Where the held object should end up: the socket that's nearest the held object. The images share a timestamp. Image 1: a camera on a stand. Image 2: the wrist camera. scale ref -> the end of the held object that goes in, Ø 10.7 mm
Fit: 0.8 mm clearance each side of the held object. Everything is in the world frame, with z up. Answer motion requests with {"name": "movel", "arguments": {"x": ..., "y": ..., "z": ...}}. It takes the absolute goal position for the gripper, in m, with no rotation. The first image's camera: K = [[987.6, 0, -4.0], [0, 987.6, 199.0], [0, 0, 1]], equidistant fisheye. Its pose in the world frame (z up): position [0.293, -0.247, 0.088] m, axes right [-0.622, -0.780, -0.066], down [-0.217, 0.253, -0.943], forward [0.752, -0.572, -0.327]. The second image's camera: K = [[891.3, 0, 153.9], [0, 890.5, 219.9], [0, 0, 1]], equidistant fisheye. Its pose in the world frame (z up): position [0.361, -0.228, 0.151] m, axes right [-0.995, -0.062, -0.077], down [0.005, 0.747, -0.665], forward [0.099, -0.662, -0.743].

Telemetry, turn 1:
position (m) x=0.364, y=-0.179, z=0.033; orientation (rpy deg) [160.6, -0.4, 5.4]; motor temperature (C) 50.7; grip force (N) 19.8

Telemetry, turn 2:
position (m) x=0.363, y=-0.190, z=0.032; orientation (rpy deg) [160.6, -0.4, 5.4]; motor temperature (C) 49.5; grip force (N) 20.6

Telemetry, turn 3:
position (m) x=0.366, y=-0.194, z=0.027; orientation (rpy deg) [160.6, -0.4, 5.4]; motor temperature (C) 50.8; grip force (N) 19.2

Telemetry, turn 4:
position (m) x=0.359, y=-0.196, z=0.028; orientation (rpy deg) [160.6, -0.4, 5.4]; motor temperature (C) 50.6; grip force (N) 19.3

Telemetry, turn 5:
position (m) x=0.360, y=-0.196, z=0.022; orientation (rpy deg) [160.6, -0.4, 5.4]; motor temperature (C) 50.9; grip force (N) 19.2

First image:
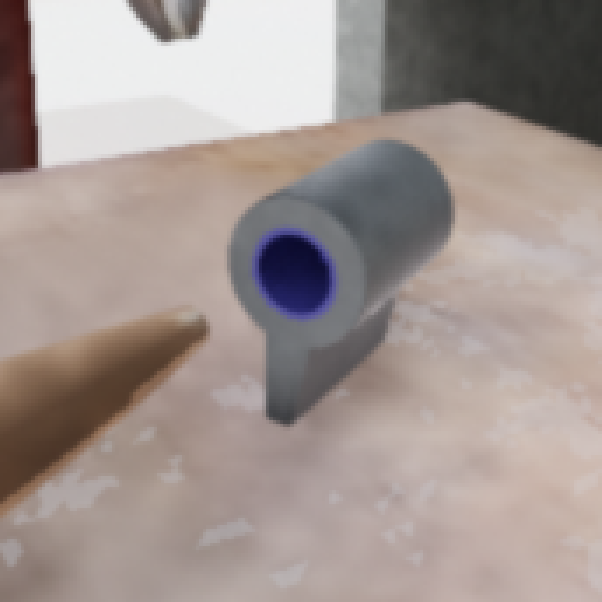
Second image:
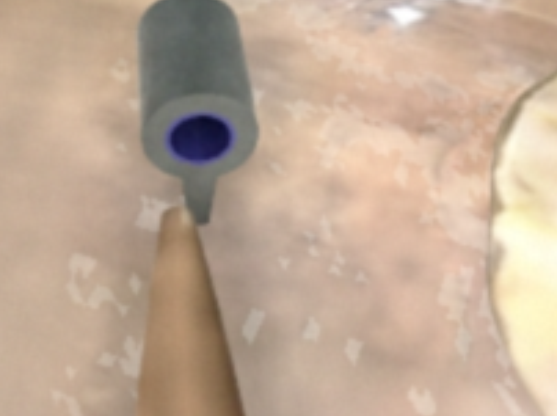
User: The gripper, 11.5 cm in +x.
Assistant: {"name": "movel", "arguments": {"x": 0.475, "y": -0.196, "z": 0.022}}
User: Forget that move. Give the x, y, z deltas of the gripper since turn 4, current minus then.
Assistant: x=0.001, y=0.000, z=-0.006
